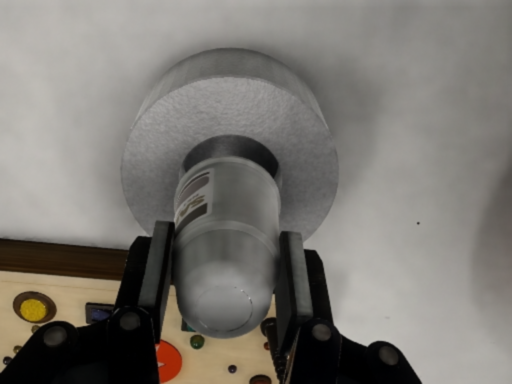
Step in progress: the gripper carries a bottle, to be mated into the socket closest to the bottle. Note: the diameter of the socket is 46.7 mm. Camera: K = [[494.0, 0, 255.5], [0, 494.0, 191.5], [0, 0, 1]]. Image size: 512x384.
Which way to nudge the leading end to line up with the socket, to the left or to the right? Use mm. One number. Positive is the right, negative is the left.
1.1
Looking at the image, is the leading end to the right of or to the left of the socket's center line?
left
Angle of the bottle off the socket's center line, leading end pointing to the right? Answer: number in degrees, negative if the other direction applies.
-1
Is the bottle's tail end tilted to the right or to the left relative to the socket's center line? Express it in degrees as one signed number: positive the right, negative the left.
1
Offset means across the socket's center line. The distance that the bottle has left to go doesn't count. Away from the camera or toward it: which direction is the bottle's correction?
Toward the camera.
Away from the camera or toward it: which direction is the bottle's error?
Away from the camera.
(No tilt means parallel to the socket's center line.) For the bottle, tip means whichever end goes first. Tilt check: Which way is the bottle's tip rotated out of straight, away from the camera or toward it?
The tip is rotated 5° away from the camera.
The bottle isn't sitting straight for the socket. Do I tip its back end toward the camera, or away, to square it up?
Away
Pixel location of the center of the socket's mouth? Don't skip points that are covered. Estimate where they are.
(230, 182)
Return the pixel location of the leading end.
(227, 204)
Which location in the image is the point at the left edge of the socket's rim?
(178, 180)
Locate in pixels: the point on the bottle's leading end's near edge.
(228, 154)
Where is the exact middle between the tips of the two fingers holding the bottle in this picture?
(226, 241)
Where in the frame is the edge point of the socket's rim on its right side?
(282, 183)
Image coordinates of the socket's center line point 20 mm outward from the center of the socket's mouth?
(230, 205)
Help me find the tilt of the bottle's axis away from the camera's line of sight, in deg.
27
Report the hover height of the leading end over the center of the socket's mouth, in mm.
16.0
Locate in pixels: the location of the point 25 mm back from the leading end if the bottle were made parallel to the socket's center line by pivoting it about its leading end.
(226, 238)
